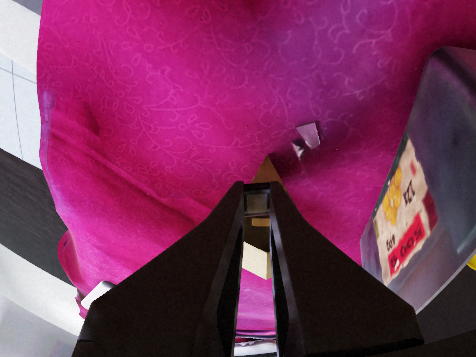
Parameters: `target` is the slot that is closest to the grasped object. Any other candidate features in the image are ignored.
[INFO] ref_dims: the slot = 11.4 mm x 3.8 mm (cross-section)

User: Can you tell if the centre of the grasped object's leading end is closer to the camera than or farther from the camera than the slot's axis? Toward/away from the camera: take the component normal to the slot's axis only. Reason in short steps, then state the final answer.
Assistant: Leading end at (256, 213), slot at (266, 222)
Gap along the axis ≈ 3.0 mm
Pushed straight in, it lands at (256, 218)
Its miss has a component of 4.1 px farther from the camera
Scale that way ≈ 2.02 px/mm
Offset = 4.1 / 2.02 = 2.0 mm
=> farther
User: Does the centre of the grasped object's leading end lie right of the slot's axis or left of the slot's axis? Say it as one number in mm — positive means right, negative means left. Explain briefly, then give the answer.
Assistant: Leading end at (256, 213), slot at (266, 222)
Gap along the axis ≈ 3.0 mm
Pushed straight in, it lands at (256, 218)
Its miss has a component of 10.0 px left
Scale that way ≈ 2.58 px/mm
Offset = 10.0 / 2.58 = 3.9 mm
=> -3.9
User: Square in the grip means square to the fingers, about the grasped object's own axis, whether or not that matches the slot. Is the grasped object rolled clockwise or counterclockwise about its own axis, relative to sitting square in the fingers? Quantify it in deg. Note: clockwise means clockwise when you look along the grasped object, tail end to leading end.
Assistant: 7 degrees counterclockwise
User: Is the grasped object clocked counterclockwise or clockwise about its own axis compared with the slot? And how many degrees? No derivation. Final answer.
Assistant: 7 degrees counterclockwise
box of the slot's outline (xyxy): [252, 218, 281, 226]
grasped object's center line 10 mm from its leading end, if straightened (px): (256, 197)
